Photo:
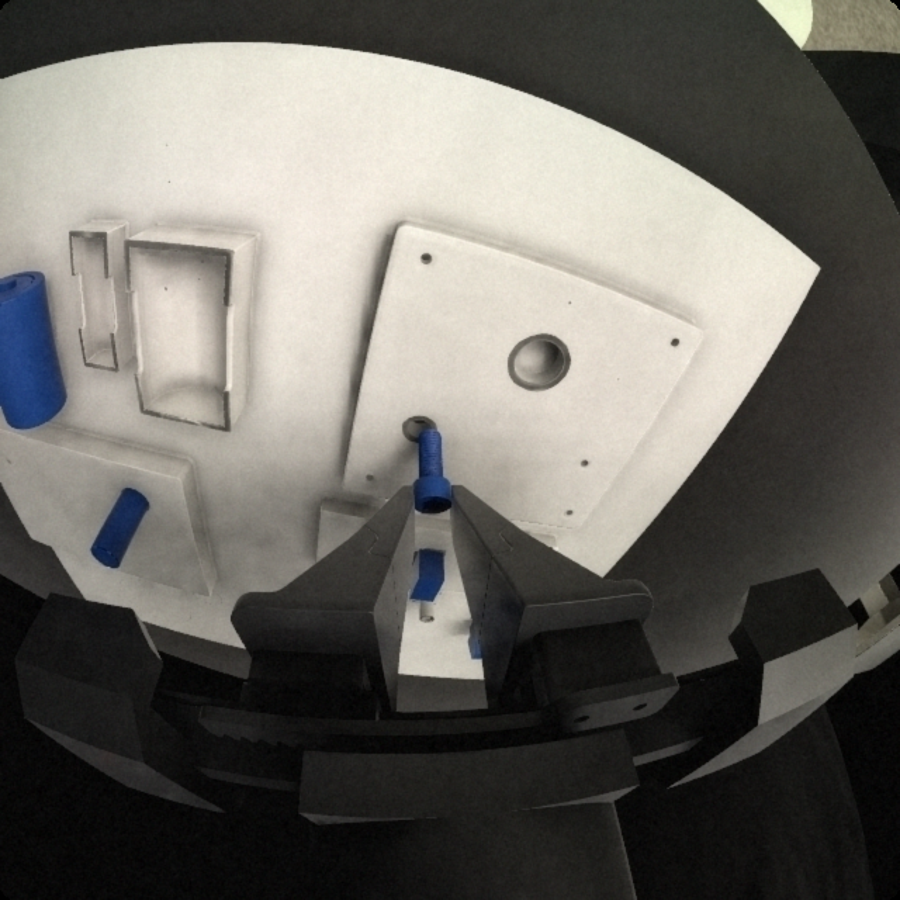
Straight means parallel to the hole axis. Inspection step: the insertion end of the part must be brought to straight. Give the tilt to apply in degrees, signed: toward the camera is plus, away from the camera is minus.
-15°

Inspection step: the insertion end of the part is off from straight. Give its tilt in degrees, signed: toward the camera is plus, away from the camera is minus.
15°

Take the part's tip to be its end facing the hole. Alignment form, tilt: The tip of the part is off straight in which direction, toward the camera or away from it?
The tip is off straight by 15° toward the camera.

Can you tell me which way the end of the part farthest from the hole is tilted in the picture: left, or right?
Right

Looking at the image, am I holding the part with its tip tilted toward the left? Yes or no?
Yes

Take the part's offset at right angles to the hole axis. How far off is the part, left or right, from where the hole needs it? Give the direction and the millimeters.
4 mm right
